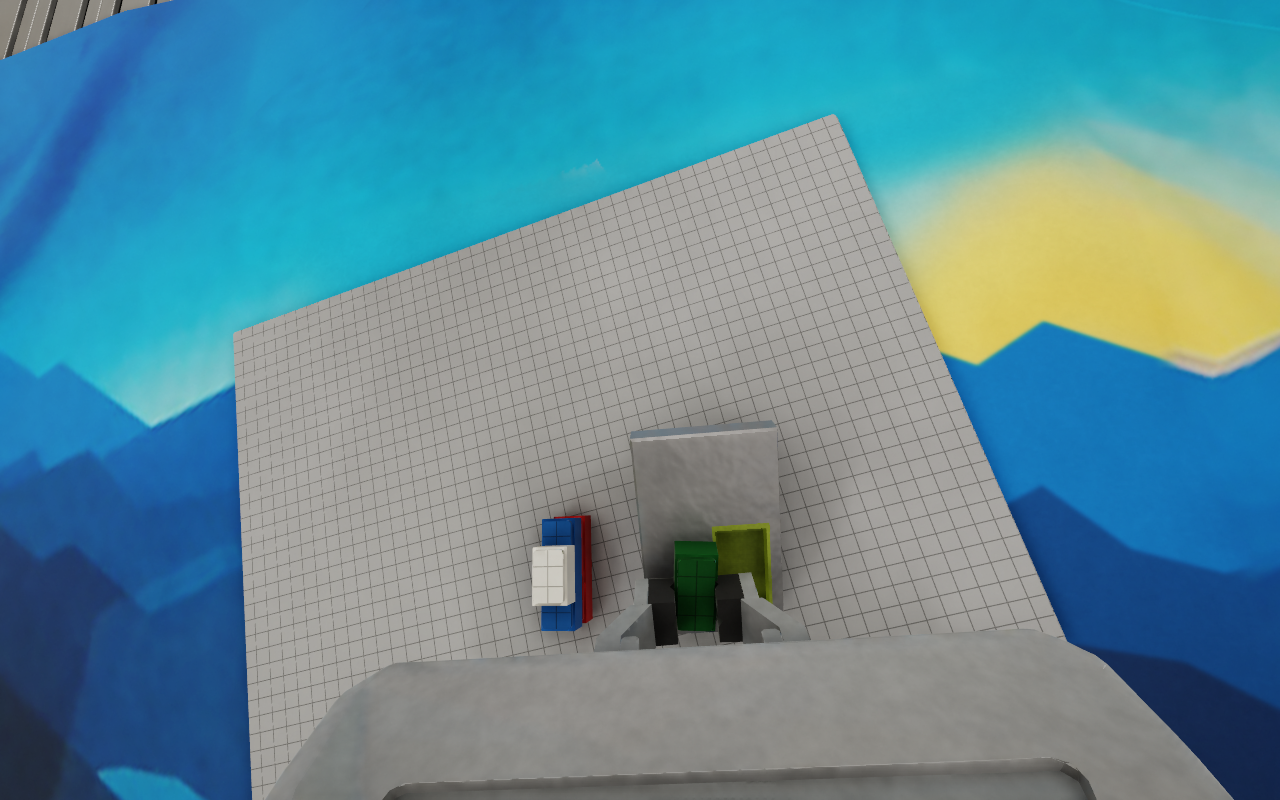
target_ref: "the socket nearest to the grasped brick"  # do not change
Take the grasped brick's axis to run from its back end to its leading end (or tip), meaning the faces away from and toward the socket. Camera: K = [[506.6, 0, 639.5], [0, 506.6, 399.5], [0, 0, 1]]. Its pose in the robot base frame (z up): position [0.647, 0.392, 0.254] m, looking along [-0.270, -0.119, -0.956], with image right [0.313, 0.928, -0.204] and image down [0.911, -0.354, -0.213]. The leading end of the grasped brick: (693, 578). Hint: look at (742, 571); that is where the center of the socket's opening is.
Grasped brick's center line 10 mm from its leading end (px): (695, 593)
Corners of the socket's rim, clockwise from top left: (715, 531), (766, 528), (769, 609), (720, 612)
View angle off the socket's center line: 33°
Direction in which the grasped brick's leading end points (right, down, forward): [0.04, -0.22, 0.97]
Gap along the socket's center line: 1.5 mm
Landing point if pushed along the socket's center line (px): (693, 576)
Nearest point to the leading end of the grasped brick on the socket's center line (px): (743, 573)
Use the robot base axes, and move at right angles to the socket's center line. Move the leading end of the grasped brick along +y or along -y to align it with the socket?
+y
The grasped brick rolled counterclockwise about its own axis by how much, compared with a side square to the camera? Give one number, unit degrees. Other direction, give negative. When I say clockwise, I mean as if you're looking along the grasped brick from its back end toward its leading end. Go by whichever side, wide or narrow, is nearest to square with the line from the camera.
-7
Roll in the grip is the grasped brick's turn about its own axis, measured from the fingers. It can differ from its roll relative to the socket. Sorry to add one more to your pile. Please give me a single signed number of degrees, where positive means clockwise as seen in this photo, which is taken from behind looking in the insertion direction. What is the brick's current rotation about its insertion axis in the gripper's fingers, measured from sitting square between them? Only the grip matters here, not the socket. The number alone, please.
6
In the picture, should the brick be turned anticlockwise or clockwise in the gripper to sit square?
anticlockwise
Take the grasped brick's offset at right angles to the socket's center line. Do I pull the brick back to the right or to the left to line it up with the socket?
right
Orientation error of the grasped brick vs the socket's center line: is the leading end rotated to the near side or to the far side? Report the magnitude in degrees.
0°
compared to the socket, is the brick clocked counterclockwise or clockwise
clockwise
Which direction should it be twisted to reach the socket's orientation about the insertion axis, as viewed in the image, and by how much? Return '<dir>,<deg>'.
counterclockwise,6
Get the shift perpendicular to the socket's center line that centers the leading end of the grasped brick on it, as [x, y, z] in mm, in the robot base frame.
[4.1, 18.6, -2.1]
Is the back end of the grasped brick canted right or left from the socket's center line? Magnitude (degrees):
0°
